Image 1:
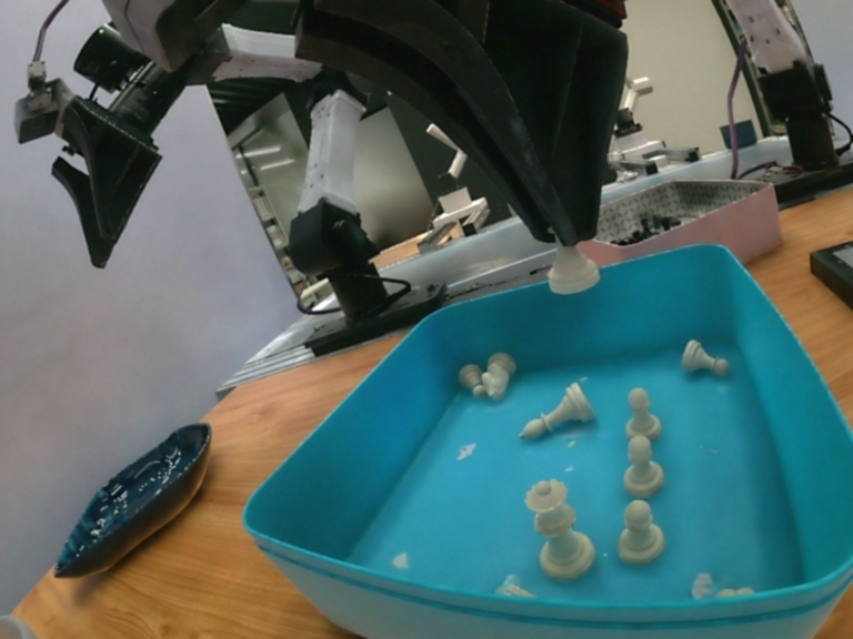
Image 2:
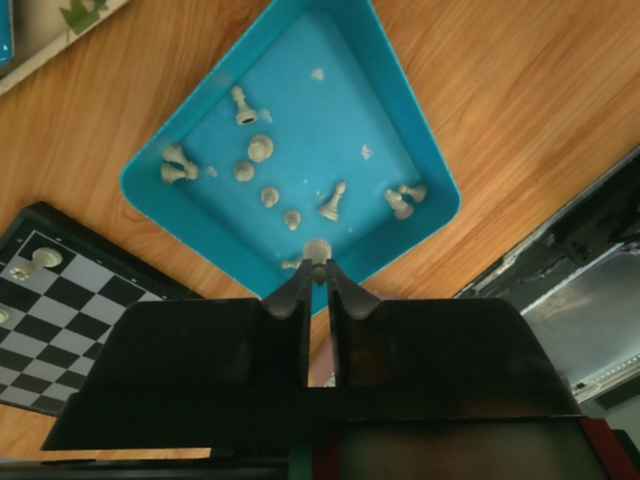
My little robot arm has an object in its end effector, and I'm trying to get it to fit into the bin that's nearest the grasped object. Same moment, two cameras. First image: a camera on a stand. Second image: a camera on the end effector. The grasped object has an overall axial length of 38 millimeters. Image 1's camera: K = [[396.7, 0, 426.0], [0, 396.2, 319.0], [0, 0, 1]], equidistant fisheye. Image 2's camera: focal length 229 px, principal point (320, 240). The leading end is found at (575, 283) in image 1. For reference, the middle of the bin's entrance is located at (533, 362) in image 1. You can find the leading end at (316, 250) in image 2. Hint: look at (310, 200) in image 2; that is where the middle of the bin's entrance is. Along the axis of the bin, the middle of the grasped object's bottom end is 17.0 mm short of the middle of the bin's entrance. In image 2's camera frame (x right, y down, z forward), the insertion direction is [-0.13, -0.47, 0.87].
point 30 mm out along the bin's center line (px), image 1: (506, 288)
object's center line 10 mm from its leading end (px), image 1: (569, 259)
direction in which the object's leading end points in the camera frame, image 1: [0.35, 0.88, 0.33]
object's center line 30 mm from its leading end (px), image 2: (319, 277)
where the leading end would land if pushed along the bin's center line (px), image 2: (314, 238)
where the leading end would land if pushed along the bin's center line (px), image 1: (586, 321)

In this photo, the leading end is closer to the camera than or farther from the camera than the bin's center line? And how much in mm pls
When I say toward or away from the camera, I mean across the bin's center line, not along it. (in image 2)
farther, 31.2 mm

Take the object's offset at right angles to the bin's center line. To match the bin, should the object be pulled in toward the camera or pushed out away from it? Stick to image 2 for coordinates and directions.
Pulled in

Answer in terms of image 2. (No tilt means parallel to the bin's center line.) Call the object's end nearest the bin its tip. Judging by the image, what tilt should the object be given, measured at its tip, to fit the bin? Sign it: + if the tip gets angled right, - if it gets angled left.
-4.1°

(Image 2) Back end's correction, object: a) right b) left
a

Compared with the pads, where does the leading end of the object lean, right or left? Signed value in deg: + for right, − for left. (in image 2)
-3.1
